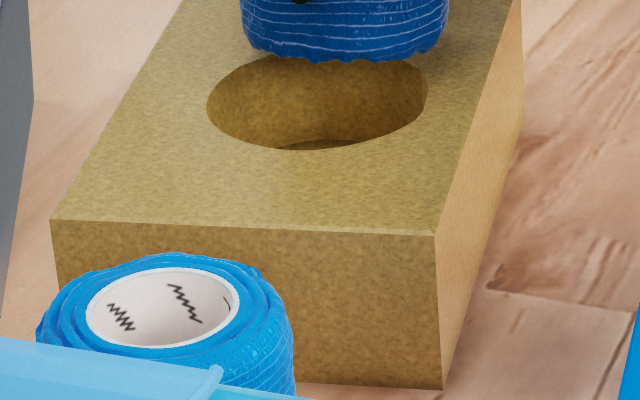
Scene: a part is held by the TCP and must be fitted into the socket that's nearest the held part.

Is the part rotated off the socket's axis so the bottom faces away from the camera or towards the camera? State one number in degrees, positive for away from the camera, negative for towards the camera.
-4.2
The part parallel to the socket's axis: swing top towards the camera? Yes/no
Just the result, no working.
Yes
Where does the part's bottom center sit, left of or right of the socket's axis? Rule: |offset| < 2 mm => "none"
Right
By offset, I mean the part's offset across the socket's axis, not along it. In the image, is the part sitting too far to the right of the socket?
Yes
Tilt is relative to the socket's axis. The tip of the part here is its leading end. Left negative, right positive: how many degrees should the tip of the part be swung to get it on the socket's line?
1.9°
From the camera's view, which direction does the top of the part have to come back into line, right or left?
Left
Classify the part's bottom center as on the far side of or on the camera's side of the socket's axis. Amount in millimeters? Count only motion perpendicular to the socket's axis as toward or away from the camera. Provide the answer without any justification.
19.6 mm to the far side
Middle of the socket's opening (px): (319, 96)
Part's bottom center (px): (348, 33)
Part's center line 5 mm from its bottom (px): (347, 13)
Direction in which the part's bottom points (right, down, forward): [0.04, 0.91, 0.42]
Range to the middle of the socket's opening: 55.2 cm
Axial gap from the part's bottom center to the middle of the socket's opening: 6.0 mm
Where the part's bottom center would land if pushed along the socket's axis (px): (349, 56)
